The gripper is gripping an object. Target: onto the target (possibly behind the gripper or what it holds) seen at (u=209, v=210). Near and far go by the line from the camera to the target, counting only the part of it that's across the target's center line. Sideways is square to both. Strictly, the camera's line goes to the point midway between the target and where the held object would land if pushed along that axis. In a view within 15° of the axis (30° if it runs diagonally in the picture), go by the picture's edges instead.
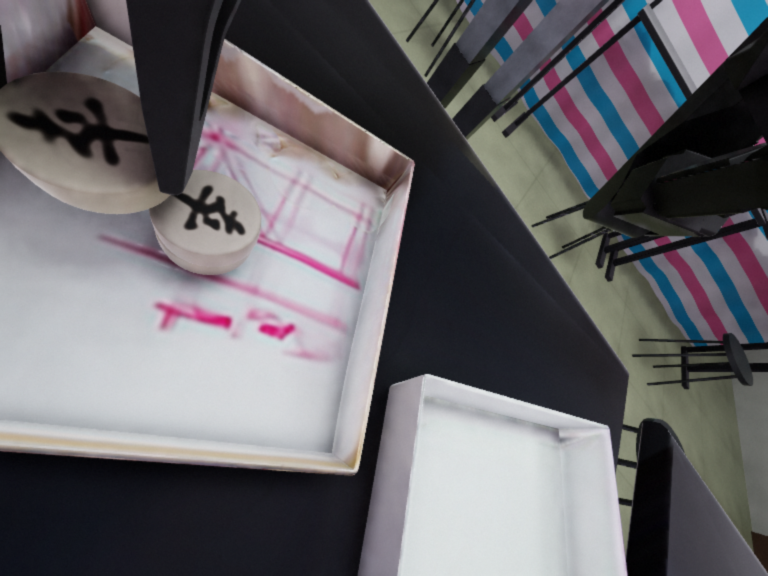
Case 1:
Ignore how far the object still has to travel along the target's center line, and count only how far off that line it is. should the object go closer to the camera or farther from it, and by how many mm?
closer to the camera, 11.8 mm
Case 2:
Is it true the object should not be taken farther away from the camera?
Yes
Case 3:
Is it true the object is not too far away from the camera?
No
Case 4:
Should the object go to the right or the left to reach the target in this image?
The right
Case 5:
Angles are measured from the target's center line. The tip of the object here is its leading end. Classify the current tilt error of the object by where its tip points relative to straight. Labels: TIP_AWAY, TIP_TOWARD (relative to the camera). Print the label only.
TIP_AWAY
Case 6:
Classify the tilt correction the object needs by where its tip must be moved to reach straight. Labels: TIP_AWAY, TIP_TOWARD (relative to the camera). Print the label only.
TIP_TOWARD
